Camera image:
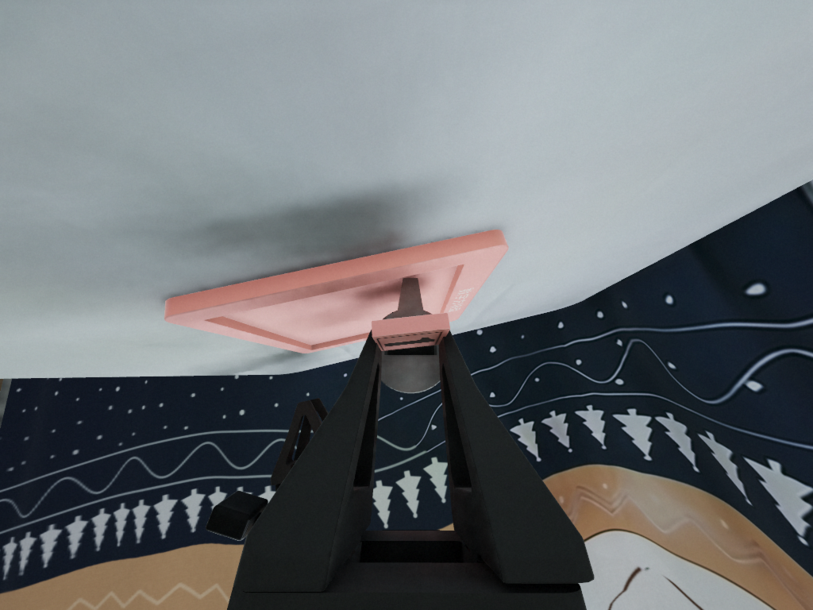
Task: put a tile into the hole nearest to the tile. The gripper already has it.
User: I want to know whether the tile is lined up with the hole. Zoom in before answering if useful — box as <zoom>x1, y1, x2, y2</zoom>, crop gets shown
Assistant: <zoom>370, 280, 480, 390</zoom>
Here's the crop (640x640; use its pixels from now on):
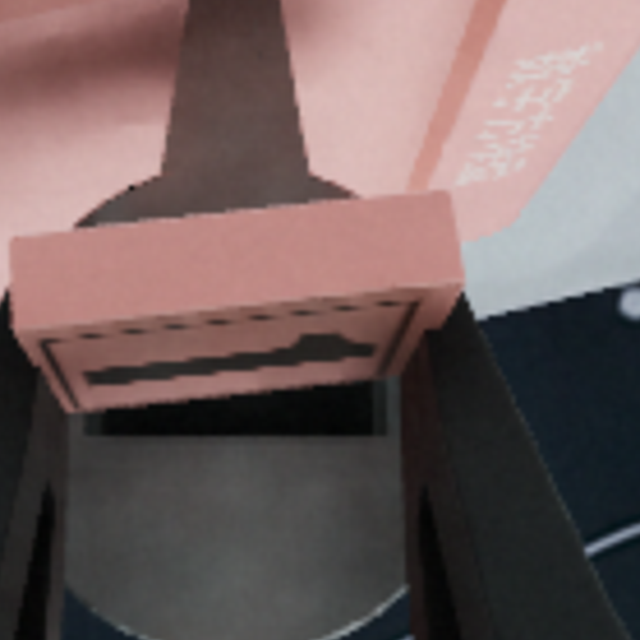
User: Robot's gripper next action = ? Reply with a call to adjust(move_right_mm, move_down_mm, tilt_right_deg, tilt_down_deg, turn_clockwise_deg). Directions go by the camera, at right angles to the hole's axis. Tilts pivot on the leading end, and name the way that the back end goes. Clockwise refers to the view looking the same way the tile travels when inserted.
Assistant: adjust(-0.3, 0.4, -1, 4, 6)
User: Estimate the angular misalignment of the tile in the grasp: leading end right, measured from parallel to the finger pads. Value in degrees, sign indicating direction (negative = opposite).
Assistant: 0
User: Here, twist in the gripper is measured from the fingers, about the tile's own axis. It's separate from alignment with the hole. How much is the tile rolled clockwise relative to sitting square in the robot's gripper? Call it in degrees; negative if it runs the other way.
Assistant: -6
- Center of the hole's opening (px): [235, 398]
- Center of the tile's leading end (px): [234, 355]
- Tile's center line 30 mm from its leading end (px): [235, 258]
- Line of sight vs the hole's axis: 7°
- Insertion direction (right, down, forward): [0.03, 0.29, 0.96]
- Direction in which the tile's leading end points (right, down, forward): [0.01, 0.35, 0.94]
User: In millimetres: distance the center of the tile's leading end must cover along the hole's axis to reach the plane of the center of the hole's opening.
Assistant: Unclear from nearly end-on: roughly 24 to 40 mm. A side view would help.
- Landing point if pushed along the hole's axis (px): [238, 394]
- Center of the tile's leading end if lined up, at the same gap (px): [231, 360]
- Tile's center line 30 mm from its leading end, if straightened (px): [228, 288]
